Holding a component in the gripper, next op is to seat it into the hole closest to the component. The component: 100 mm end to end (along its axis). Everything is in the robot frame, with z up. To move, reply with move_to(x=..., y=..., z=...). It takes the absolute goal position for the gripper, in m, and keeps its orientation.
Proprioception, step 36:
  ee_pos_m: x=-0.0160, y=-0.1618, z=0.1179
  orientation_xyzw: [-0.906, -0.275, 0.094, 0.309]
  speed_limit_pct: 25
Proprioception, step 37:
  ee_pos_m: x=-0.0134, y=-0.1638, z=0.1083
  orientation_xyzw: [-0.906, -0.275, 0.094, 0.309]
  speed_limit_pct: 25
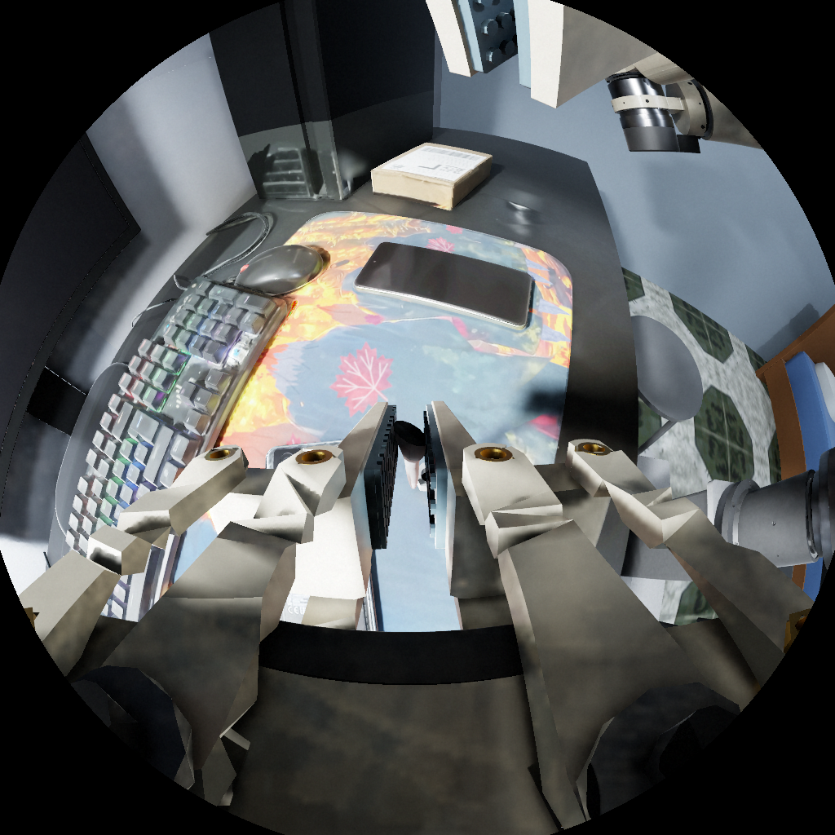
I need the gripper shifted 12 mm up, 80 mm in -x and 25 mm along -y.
move_to(x=-0.0934, y=-0.1888, z=0.1203)
